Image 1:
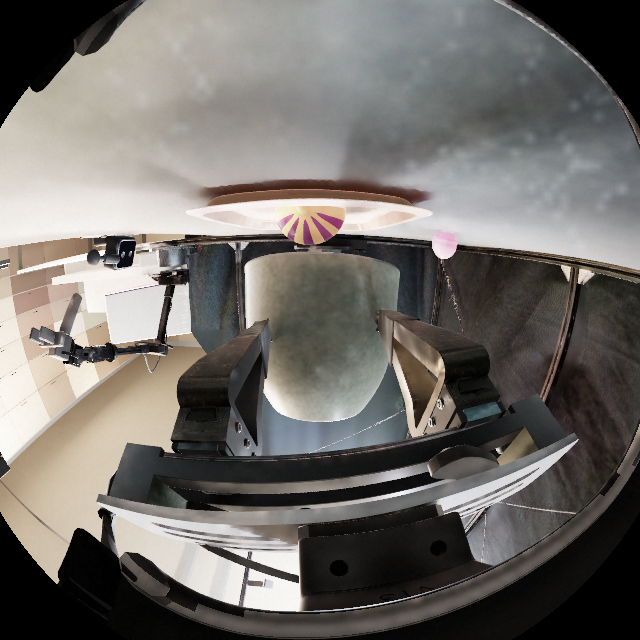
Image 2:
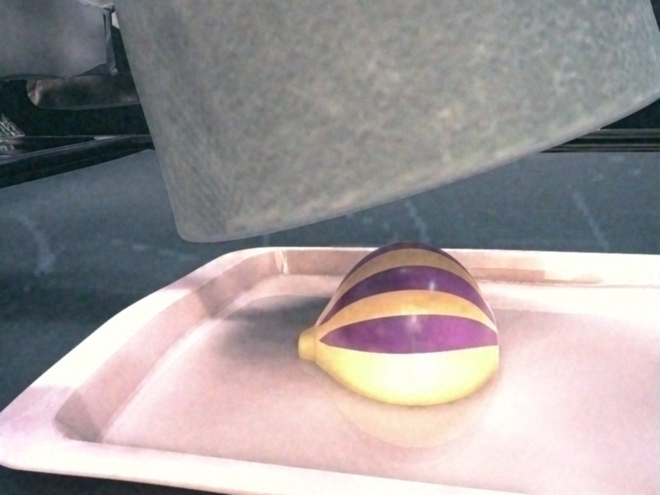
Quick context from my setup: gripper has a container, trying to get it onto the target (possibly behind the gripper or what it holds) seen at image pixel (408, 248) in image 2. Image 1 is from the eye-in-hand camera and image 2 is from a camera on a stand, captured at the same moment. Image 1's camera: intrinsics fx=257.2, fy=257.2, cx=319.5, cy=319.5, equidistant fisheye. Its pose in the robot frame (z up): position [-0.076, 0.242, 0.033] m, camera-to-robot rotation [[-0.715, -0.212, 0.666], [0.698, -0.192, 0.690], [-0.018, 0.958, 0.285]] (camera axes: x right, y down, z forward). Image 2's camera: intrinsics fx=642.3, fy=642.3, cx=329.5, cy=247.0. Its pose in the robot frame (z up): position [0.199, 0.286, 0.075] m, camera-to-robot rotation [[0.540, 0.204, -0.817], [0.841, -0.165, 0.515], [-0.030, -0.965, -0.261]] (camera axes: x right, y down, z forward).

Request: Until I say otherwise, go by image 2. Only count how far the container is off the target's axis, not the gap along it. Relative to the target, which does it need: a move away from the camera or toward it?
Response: toward
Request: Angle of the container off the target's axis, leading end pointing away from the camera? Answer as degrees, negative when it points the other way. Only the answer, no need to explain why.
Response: -1
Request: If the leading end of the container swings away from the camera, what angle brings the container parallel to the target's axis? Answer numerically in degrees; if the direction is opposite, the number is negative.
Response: 1
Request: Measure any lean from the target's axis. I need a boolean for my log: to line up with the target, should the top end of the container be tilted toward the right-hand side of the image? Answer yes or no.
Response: yes
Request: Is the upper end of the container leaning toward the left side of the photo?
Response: Yes
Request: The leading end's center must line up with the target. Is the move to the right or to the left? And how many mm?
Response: 1 mm left
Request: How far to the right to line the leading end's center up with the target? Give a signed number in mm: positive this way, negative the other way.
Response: -1
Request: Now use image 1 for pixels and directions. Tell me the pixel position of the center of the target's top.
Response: (309, 243)
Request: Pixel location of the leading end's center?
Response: (322, 270)
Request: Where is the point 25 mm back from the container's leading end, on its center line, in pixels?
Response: (321, 301)
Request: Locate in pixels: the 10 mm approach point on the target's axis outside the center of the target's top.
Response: (309, 256)
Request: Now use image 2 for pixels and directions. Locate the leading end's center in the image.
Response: (410, 157)
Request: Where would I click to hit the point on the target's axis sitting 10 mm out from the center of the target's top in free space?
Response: (408, 209)
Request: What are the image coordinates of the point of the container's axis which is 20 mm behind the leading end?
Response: (388, 81)
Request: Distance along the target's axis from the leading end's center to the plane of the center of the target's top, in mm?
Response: 22 mm
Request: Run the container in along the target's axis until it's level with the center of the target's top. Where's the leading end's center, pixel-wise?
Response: (410, 237)
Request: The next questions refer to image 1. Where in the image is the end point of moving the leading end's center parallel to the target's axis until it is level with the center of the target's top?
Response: (322, 244)
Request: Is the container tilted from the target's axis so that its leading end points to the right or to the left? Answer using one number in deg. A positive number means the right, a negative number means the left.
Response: 1
